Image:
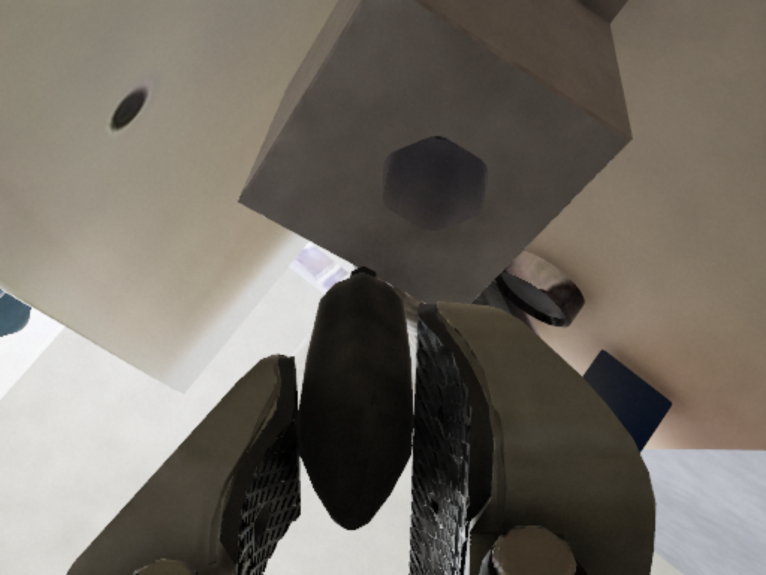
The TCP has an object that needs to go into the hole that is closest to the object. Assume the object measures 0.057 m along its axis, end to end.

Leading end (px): (363, 278)
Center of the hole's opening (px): (434, 185)
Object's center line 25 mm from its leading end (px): (359, 366)
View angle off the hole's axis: 34 degrees
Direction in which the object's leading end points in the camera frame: [0.01, -0.61, 0.79]
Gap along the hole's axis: 9.2 mm
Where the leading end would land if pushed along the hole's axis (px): (369, 248)
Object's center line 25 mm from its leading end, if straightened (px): (343, 372)
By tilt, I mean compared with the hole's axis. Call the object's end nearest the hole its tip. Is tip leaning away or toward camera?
away
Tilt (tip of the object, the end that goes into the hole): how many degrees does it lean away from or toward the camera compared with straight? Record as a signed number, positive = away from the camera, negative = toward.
4°
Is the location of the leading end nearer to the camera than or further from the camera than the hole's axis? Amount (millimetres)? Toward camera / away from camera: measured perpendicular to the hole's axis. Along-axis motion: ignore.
17.7 mm further
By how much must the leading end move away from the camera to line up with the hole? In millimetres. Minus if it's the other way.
-17.7
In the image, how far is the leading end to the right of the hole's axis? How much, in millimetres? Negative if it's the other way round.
-10.3
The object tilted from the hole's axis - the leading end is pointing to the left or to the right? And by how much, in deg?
6 degrees left
